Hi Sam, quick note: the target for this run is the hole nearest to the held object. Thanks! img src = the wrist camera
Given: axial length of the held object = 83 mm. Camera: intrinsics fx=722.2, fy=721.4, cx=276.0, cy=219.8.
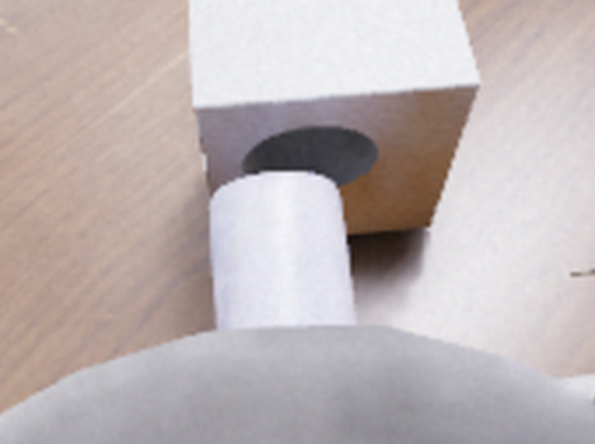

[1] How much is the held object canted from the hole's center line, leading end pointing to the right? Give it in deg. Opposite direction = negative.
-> 1
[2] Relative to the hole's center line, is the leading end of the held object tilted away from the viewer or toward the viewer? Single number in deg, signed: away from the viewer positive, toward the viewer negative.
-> -5
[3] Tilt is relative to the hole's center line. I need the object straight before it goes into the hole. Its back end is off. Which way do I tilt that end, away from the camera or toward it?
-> Toward the camera.
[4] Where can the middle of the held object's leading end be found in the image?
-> x=274, y=196
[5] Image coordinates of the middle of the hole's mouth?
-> x=310, y=162
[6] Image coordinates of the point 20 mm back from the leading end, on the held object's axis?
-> x=280, y=265
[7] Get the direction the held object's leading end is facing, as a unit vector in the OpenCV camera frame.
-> [-0.09, -0.90, 0.42]
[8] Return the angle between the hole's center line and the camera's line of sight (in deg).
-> 56
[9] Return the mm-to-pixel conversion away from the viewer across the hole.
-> 2.0
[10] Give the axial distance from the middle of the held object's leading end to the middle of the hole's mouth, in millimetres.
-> 9.6
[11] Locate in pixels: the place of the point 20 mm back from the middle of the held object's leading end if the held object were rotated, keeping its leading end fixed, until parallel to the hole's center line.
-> x=280, y=262
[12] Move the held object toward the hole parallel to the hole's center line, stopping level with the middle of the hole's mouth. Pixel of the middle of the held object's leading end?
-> x=271, y=167
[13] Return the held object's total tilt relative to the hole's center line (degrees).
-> 5
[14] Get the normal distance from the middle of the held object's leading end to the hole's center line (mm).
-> 10.9
